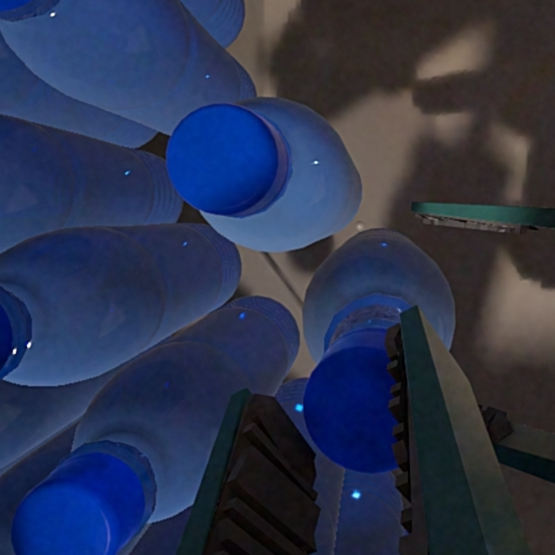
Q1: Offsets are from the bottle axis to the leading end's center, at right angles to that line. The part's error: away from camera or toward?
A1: Away from the camera.
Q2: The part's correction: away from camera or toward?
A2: Toward the camera.
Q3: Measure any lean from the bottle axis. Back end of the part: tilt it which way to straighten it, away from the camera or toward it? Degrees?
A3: Toward the camera, 5°
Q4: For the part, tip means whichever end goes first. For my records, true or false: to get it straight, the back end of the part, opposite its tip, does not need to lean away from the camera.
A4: True
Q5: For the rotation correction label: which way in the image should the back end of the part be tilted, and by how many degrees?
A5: Right, 10°
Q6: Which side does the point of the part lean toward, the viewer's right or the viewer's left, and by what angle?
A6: The viewer's right, 10°
